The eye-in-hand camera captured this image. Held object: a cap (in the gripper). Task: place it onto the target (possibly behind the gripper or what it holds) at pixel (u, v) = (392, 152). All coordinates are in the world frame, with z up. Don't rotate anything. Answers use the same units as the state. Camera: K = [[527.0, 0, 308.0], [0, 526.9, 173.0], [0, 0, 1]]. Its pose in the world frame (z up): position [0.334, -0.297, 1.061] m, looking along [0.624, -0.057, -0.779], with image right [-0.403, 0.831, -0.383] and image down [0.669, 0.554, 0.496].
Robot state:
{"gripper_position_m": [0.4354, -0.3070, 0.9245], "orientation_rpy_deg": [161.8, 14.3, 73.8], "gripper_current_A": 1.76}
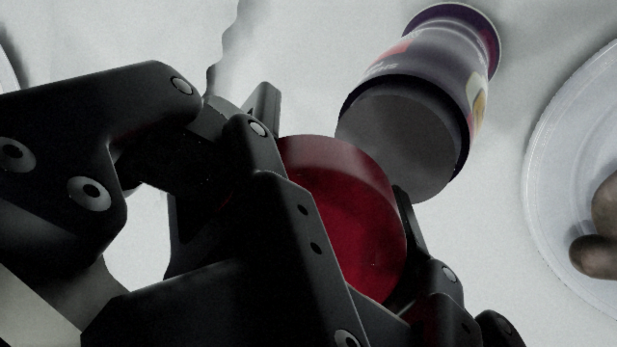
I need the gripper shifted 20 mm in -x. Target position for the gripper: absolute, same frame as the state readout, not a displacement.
[0.4154, -0.3070, 0.9245]
